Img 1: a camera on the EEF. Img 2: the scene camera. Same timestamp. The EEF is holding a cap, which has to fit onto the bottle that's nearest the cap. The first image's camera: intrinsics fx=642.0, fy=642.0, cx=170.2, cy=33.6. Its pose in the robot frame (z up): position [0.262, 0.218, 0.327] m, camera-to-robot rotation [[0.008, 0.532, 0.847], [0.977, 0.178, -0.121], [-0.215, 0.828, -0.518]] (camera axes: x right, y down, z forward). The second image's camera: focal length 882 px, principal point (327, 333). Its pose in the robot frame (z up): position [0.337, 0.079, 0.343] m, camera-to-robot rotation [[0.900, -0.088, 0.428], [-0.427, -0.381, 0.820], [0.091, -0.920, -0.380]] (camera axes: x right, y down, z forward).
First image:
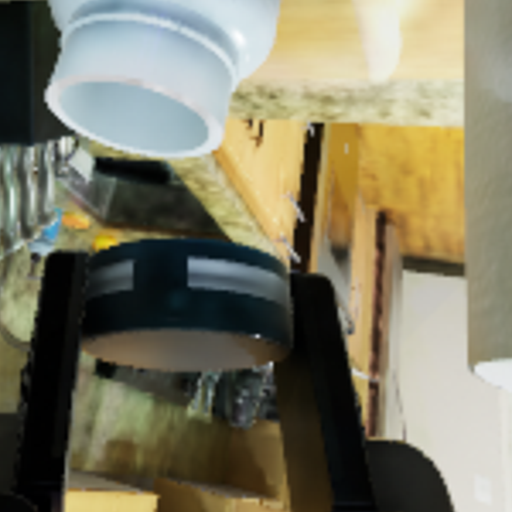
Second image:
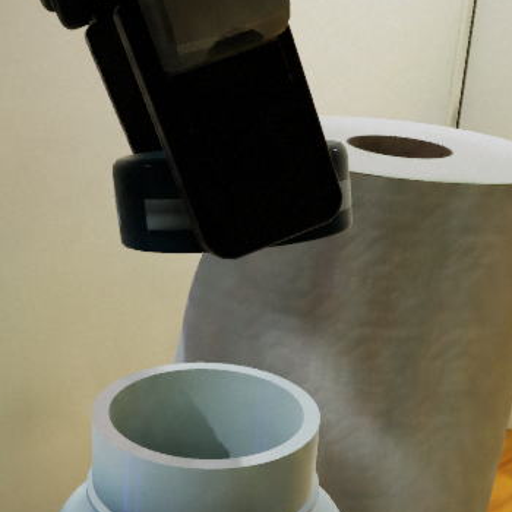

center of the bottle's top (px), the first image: (133, 120)
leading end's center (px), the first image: (185, 272)
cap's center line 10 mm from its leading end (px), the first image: (184, 328)
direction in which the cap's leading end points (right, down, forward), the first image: [0.03, -0.80, 0.60]
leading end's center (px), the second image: (238, 232)
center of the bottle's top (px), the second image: (208, 409)
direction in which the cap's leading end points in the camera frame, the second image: [0.07, 0.96, 0.26]
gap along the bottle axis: 24 mm
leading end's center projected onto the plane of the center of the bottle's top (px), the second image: (231, 363)
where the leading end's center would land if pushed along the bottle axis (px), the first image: (208, 153)
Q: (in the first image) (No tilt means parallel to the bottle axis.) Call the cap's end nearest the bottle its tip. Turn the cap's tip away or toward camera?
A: toward
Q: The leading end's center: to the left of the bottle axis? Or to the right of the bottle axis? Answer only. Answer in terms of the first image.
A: right
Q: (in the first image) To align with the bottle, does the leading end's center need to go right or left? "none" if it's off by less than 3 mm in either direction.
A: left
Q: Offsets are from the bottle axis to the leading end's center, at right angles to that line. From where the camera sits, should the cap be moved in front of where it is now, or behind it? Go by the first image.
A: in front
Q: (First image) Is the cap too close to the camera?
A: No.
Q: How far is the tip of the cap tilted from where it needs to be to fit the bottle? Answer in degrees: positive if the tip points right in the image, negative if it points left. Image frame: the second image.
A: +8°
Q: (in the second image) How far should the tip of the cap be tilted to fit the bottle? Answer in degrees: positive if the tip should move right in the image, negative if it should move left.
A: -8°
